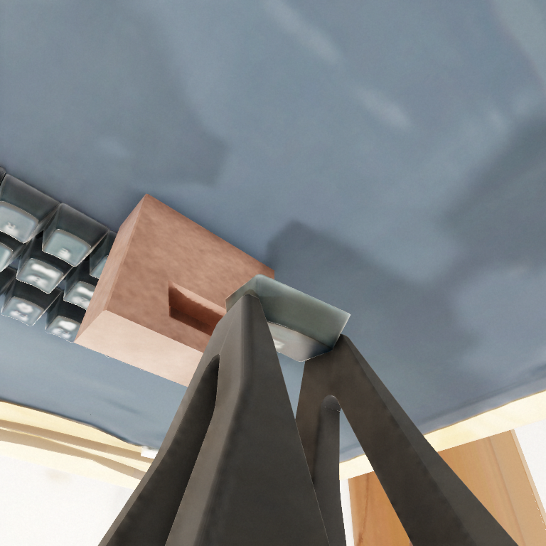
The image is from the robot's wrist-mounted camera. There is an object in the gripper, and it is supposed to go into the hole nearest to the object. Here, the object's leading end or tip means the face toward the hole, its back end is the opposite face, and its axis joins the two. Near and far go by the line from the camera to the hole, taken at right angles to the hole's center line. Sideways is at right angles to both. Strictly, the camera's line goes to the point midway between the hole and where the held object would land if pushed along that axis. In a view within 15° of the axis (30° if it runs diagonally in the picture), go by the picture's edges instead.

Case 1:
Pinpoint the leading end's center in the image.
x=266, y=333

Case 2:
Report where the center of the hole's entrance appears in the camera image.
x=206, y=316

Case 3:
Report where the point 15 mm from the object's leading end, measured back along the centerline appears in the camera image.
x=299, y=313

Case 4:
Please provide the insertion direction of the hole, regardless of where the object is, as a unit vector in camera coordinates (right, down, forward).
[-0.65, 0.51, 0.56]

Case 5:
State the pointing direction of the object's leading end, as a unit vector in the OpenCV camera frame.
[-0.53, 0.42, 0.73]

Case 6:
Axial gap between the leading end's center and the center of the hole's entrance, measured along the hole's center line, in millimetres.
22.3 mm

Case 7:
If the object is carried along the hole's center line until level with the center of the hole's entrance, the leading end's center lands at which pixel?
x=217, y=366

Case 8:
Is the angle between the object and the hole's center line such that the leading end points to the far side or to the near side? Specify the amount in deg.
Far side, 13°

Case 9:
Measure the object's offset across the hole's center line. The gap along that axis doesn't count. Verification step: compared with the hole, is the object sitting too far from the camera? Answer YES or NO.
NO

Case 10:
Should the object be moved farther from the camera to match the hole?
Yes
